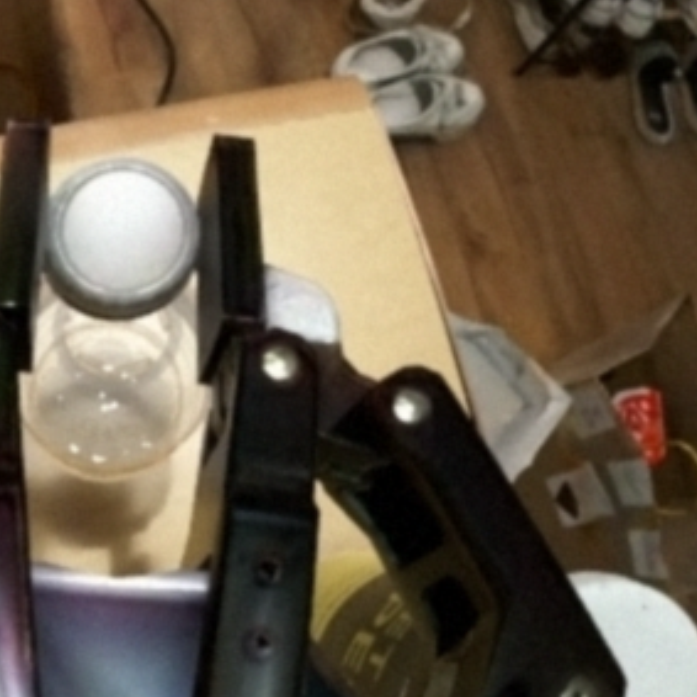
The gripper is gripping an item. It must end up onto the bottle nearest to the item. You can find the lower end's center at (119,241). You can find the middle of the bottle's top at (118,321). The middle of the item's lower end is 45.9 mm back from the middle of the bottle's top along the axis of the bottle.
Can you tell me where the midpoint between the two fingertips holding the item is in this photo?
(125,161)
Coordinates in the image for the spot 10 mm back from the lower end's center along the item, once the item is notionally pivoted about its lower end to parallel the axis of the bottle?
(121,223)
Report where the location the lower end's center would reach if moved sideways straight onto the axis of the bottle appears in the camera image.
(127,268)
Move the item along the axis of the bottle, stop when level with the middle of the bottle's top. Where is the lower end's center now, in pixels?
(111,299)
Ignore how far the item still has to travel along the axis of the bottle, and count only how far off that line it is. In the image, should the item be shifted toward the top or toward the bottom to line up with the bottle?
Toward the bottom
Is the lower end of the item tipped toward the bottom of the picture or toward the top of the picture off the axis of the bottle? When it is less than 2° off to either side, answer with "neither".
up
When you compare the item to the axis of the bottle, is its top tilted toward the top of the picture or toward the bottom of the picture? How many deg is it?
down, 8.4°
